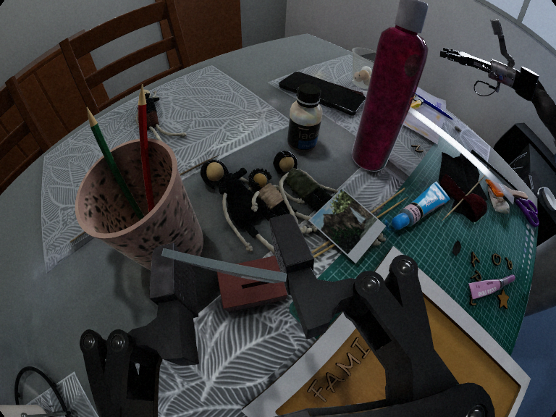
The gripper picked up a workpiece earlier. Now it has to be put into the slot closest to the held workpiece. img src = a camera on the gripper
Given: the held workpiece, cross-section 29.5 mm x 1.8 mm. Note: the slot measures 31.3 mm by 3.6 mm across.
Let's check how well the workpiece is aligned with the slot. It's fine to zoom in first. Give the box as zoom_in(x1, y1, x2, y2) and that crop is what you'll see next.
zoom_in(210, 210, 320, 320)
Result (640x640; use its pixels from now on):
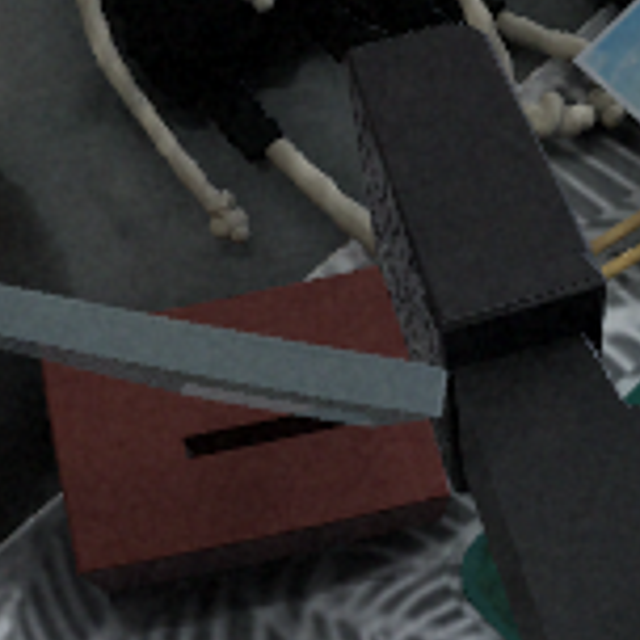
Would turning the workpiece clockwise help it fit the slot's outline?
No.
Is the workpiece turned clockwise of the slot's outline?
Yes.
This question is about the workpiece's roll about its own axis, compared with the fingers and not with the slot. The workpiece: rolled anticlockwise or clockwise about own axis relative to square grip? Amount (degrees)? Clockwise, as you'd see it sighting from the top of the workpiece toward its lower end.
clockwise, 25°
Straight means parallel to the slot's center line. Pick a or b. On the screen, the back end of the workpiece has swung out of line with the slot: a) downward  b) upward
a
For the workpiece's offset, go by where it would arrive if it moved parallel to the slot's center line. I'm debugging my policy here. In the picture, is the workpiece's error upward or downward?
Upward
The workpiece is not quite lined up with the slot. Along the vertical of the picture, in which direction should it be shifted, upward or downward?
Downward
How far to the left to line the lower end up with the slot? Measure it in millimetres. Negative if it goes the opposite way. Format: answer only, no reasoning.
0
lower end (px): (278, 405)
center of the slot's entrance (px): (281, 428)
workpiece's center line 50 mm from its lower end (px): (257, 398)
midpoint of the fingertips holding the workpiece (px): (107, 262)
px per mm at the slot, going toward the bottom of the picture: 6.1
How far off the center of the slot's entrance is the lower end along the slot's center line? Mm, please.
Can't tell exactly when looking along the axis: about 0 to 14 mm. A look from the side would help.
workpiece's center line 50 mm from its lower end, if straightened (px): (259, 307)
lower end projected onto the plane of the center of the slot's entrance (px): (279, 413)
